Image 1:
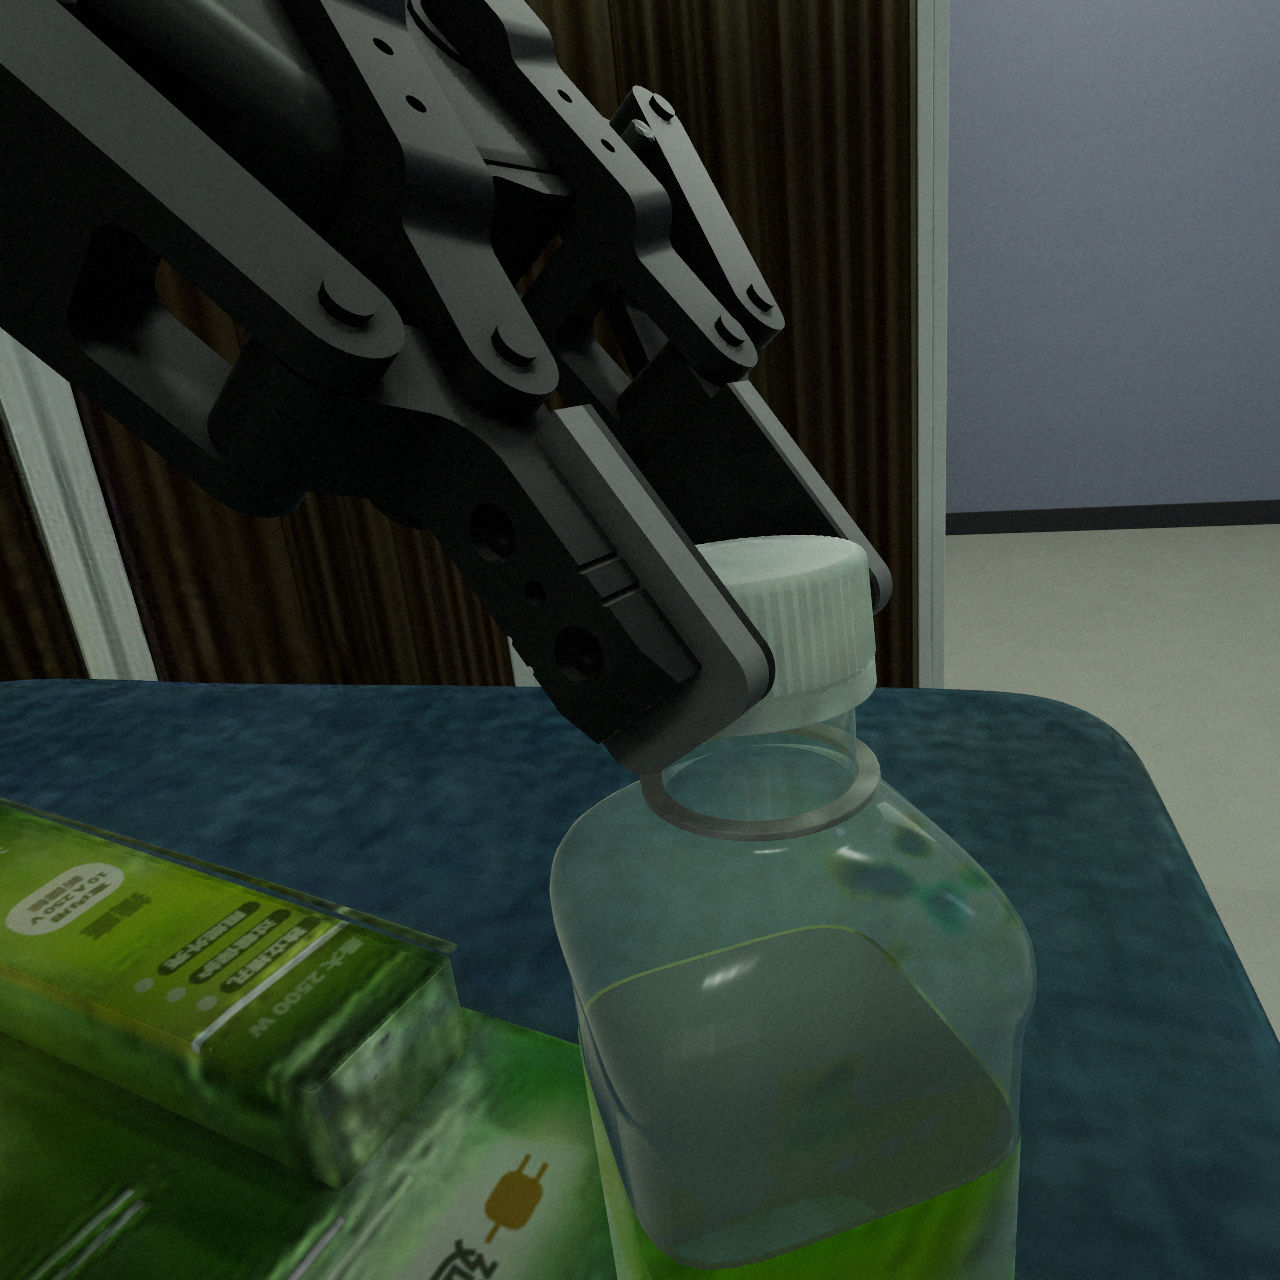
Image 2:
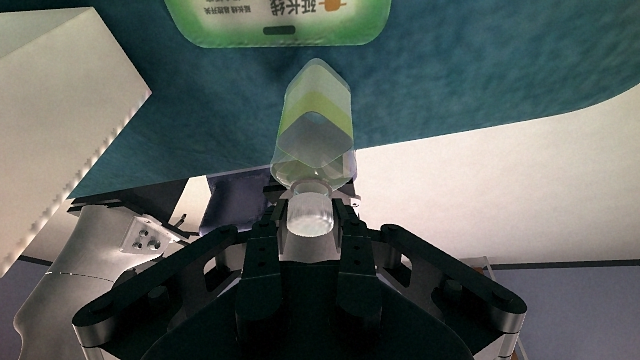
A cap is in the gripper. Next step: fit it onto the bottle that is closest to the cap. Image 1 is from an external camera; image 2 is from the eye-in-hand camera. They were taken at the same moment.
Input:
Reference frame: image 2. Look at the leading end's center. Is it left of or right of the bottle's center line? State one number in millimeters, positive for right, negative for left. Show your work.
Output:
Leading end at (310, 205), bottle at (311, 191)
Gap along the axis ≈ 11.5 mm
Pushed straight on, it lands at (311, 191)
Its miss has a component of 0.1 px left
Scale that way ≈ 1.32 px/mm
Offset = 0.1 / 1.32 = 0.1 mm
Answer: -0.1
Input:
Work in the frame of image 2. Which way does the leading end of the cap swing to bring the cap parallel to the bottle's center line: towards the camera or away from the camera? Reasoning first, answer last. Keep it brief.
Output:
Leading end at (310, 205)
10 mm back along its center line: (310, 217)
If it were straight, that would be at (309, 217)
The difference has a component of 0.5 px towards the camera
At about 0.63 px/mm, that's 0.5 / 0.63 = 0.8 mm
Its back end leans asin(0.8 / 10) = 5° that way, so its leading end points away from the camera
Answer: Towards
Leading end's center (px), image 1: (750, 690)
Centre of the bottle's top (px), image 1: (758, 768)
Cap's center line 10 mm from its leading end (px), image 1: (742, 616)
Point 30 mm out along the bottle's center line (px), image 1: (743, 553)
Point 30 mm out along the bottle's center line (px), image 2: (308, 229)
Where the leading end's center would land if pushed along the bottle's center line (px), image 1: (756, 768)
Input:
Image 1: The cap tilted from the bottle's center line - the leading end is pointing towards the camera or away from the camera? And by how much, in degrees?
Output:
5° towards
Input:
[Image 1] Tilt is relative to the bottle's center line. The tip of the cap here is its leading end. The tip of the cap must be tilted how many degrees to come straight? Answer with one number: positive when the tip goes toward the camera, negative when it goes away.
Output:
-5°
